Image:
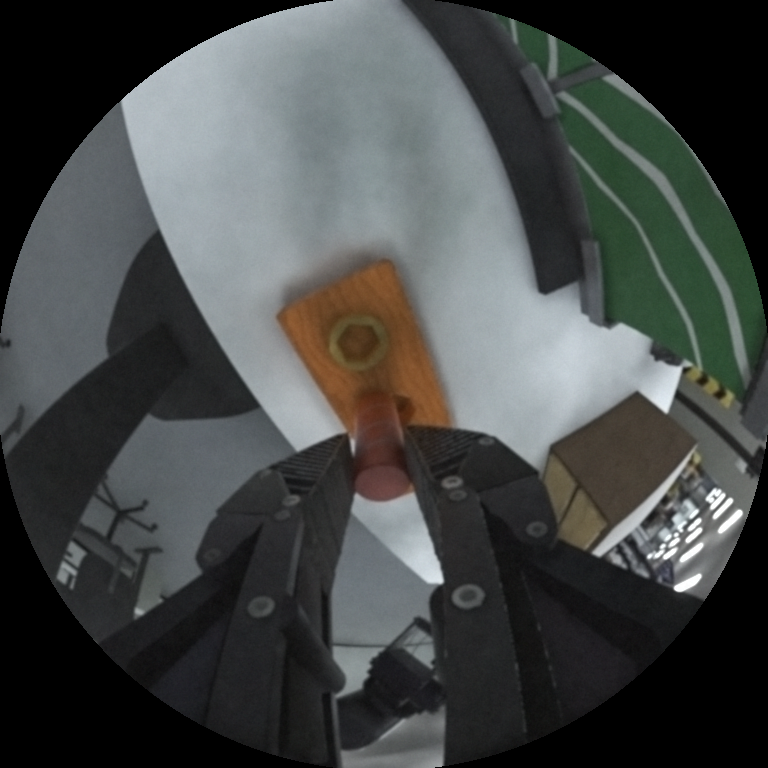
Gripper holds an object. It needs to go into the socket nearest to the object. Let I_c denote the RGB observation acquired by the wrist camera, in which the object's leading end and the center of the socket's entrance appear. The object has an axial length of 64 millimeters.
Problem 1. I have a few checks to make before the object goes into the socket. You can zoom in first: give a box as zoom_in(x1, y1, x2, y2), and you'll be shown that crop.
zoom_in(260, 380, 450, 570)
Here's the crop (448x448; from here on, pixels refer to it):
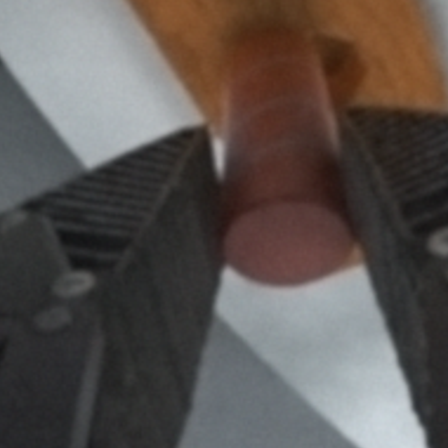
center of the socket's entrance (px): [316, 76]
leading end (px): [272, 65]
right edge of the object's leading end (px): [317, 53]
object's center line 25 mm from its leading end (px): [277, 121]
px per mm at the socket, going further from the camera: 2.9
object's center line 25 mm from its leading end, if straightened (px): [288, 128]
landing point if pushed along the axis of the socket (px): [271, 61]
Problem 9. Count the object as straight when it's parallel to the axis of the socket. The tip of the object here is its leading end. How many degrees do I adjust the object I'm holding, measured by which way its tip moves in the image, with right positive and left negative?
-4.4°
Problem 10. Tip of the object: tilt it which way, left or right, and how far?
4.4° to the left
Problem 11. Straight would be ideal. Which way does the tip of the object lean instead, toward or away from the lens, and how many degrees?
Away from the lens, 6.3°
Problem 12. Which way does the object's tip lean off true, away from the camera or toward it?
Away
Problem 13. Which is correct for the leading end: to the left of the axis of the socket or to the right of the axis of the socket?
left
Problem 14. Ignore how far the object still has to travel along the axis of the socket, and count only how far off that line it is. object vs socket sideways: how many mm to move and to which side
10 mm, right
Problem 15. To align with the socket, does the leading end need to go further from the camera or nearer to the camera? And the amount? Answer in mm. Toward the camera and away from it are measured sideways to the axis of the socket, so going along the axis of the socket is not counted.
further, 9 mm
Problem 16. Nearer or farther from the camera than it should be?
nearer
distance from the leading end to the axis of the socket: 14 mm
